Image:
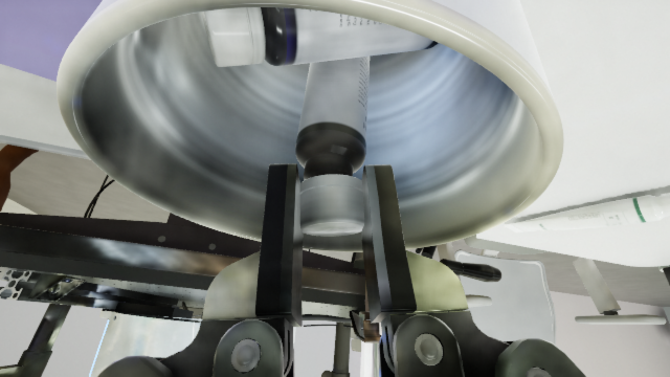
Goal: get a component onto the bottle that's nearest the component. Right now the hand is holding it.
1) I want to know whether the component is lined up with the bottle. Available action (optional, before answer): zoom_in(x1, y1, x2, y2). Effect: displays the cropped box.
zoom_in(270, 130, 390, 250)
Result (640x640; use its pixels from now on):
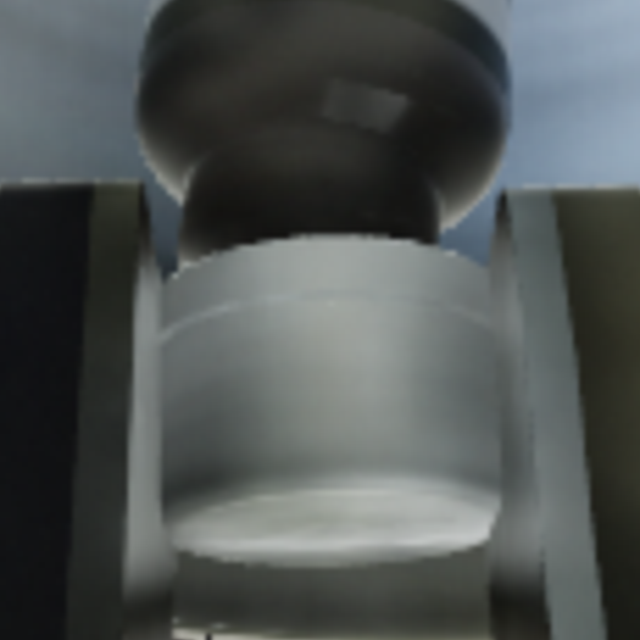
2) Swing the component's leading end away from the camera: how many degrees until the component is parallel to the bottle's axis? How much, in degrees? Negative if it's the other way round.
5
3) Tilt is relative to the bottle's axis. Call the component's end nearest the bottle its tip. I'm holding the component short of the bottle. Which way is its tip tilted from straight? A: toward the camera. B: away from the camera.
A
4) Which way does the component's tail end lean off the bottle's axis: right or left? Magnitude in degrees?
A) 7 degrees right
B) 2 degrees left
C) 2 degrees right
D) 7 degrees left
A
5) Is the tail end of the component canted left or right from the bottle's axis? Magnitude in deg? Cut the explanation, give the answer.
right, 7 degrees
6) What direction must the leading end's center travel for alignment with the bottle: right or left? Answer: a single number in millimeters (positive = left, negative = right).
1.6
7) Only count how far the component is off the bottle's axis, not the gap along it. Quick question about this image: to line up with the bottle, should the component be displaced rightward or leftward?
It should be displaced leftward.
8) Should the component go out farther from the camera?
Yes
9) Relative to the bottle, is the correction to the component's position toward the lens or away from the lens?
Away from the lens
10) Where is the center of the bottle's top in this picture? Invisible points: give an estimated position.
x=306, y=267
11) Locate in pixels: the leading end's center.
x=328, y=307
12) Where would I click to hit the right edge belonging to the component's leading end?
x=507, y=305
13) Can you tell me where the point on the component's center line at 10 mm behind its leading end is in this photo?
x=333, y=470
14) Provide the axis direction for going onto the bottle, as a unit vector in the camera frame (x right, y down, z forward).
[0.08, -0.89, 0.45]
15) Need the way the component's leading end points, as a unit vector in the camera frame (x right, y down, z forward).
[-0.03, -0.93, 0.36]
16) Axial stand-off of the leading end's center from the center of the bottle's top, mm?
3.5 mm
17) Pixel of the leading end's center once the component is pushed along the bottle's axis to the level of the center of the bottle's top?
x=333, y=255
